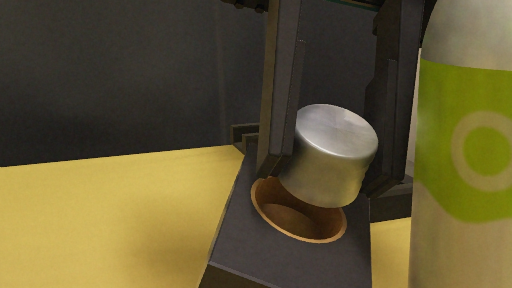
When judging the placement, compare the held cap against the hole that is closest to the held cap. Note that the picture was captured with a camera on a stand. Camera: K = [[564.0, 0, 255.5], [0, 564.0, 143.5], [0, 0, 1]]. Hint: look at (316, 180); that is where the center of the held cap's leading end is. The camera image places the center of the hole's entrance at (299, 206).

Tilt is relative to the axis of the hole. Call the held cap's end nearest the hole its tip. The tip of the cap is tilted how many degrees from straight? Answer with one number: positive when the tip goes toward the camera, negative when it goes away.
-7°
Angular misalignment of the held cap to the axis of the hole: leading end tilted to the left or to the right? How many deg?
right, 4°
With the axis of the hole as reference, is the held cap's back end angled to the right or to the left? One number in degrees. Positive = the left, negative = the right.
+4
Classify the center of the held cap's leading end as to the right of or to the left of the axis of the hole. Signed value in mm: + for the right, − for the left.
+2
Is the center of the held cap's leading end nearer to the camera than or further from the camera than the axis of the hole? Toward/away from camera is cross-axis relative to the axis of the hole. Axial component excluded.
further
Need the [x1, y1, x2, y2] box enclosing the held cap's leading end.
[276, 153, 357, 210]
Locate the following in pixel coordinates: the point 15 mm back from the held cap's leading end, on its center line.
(329, 146)
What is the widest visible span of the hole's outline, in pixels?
94 px
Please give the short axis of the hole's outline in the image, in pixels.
53 px
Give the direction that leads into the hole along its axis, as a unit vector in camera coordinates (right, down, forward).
[-0.32, 0.80, 0.50]
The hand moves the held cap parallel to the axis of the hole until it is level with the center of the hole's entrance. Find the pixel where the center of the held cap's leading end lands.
(304, 204)
